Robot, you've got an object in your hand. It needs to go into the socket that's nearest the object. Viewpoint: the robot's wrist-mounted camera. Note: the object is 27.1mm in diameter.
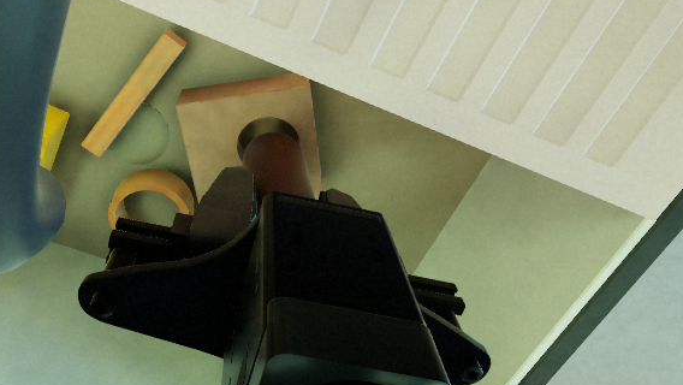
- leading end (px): (273, 160)
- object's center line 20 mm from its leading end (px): (275, 177)
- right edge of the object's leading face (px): (304, 159)
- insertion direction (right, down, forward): [0.00, -0.40, 0.92]
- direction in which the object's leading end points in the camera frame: [-0.02, -0.30, 0.95]
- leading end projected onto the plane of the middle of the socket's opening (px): (273, 155)
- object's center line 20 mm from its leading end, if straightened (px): (274, 182)
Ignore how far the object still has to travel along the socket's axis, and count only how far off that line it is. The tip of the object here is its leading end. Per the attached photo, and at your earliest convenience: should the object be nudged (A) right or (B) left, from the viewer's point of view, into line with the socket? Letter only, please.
B
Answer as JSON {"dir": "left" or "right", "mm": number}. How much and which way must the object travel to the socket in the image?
{"dir": "left", "mm": 1.9}
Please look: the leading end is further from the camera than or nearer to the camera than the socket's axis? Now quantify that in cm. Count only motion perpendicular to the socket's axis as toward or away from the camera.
further, 0.45 cm
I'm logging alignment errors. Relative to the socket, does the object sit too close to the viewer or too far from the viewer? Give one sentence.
It sits too far from the viewer.
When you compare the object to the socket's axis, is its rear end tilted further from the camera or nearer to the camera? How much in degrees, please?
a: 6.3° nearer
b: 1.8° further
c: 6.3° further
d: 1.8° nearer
a
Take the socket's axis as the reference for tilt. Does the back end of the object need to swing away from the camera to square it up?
Yes
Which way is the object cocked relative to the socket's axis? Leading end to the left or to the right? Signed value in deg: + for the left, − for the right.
+1.3
